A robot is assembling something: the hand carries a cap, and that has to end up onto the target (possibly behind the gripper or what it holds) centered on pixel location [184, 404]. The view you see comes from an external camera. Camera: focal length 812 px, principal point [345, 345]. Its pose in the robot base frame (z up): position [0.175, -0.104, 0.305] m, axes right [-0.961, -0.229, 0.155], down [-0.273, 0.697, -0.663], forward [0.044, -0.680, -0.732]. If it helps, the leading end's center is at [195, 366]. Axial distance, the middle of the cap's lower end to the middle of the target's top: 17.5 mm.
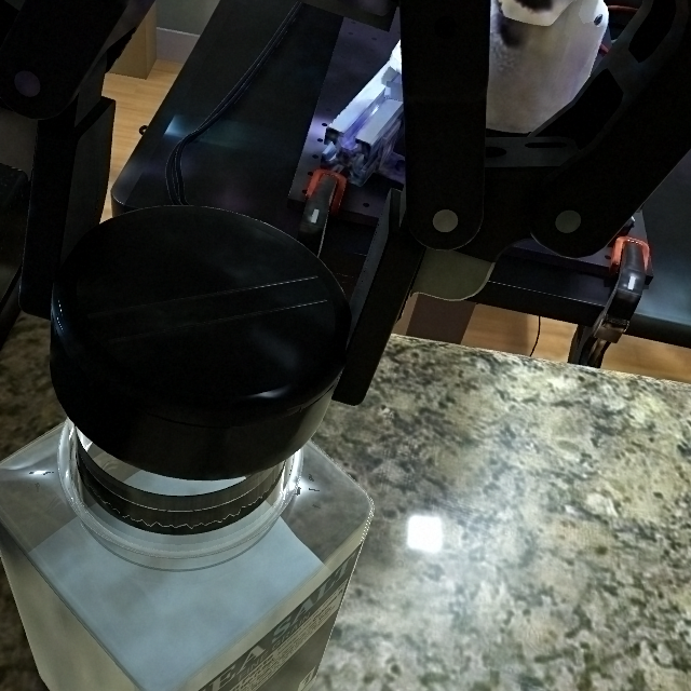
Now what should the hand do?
Swing the cap's rear end 7.1 degrees left, pivoting on its leading end. Move the cap 2.1 mm left and 3.9 mm away from the camera. Then slide it straight on.
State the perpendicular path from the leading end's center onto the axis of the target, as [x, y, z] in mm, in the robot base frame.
[3.3, -3.0, 0.0]
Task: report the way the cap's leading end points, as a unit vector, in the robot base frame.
[0.11, 0.06, -0.99]
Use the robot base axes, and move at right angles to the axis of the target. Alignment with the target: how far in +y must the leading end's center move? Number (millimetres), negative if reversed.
-3.0
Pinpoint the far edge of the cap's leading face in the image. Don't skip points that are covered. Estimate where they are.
[197, 273]
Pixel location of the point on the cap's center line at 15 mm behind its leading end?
[207, 313]
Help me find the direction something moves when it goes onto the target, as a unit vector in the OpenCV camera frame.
[-0.16, 0.66, 0.73]
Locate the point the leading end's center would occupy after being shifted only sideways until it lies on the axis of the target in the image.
[185, 351]
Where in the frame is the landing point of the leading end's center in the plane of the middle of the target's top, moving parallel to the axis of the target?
[194, 418]
